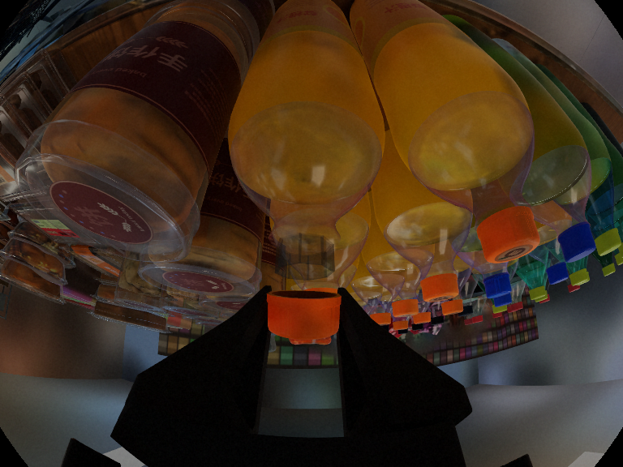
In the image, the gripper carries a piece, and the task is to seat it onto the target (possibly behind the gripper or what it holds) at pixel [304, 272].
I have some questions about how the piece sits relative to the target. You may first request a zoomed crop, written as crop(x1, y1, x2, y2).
crop(240, 240, 360, 360)
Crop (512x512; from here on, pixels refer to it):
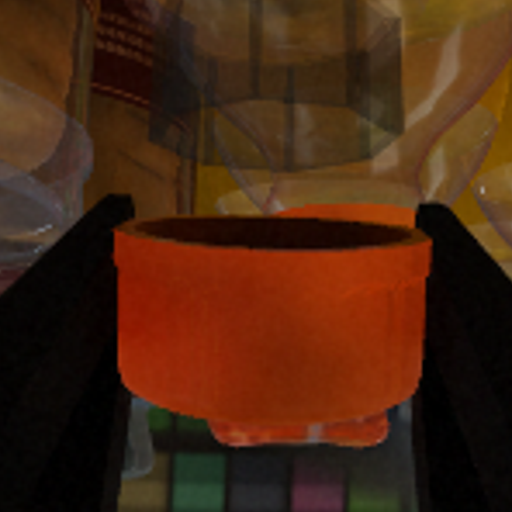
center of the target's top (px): (273, 137)
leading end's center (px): (273, 230)
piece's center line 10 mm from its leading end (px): (270, 329)
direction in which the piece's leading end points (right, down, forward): [0.03, -0.99, 0.13]
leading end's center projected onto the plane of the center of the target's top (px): (274, 138)
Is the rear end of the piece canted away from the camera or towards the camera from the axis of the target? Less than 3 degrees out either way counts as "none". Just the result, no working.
away
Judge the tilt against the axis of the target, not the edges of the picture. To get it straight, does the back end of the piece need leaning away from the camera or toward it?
Toward the camera
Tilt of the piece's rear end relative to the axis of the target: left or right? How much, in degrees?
1 degree left
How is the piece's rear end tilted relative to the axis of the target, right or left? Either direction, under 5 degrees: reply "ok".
ok
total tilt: 19 degrees
